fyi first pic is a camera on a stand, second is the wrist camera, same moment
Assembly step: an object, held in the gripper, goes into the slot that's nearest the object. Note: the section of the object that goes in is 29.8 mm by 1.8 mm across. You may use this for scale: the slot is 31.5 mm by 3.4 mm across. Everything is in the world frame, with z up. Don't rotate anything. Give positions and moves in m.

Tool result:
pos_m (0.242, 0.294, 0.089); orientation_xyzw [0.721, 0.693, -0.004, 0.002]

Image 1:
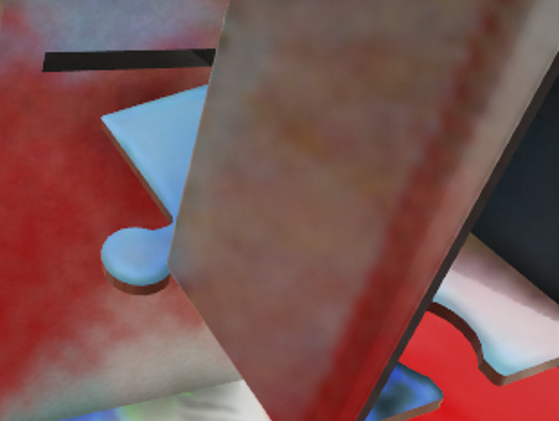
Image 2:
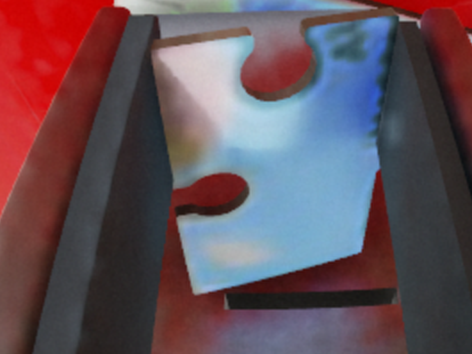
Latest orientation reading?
[0.721, 0.693, -0.004, 0.002]
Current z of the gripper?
0.089
